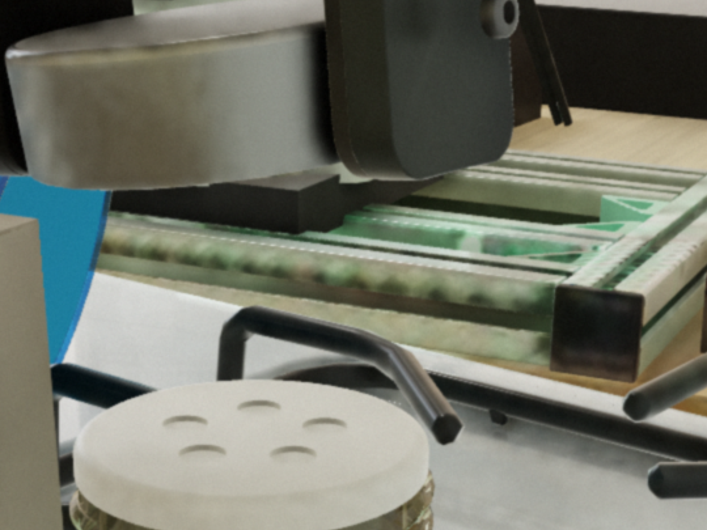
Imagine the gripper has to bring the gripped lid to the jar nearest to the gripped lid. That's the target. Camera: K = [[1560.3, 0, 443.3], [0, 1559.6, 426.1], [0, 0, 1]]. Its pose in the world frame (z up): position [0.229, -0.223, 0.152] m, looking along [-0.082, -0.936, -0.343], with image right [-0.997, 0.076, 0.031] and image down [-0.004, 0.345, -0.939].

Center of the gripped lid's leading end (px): (242, 143)
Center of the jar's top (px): (253, 431)
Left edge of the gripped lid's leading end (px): (30, 171)
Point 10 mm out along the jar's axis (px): (252, 346)
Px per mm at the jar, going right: 9.0
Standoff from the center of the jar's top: 32 mm
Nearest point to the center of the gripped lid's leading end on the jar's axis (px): (250, 147)
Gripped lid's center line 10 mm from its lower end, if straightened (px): (241, 47)
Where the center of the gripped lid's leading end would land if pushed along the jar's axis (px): (245, 424)
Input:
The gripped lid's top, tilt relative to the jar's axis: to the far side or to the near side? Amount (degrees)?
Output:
Far side, 1°
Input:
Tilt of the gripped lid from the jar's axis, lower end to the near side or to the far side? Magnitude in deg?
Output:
Near side, 1°
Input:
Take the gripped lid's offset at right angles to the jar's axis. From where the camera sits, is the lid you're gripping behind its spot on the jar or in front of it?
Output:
Behind
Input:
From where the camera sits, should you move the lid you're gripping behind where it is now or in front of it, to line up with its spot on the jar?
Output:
In front
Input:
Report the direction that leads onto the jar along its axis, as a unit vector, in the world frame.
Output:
[0.00, 0.00, -1.00]
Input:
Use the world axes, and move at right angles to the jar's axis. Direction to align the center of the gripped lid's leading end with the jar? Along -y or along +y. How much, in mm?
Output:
+y, 2 mm
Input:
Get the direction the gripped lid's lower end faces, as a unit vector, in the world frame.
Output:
[-0.14, 0.01, -0.99]
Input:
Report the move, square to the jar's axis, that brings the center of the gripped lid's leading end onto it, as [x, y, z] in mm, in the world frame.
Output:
[-0.9, 2.2, 0.0]
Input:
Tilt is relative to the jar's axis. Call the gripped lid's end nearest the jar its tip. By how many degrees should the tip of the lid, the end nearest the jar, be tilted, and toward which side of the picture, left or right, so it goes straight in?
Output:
8° to the left
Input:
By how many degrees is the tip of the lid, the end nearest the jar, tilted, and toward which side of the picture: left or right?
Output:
8° to the right
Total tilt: 8°
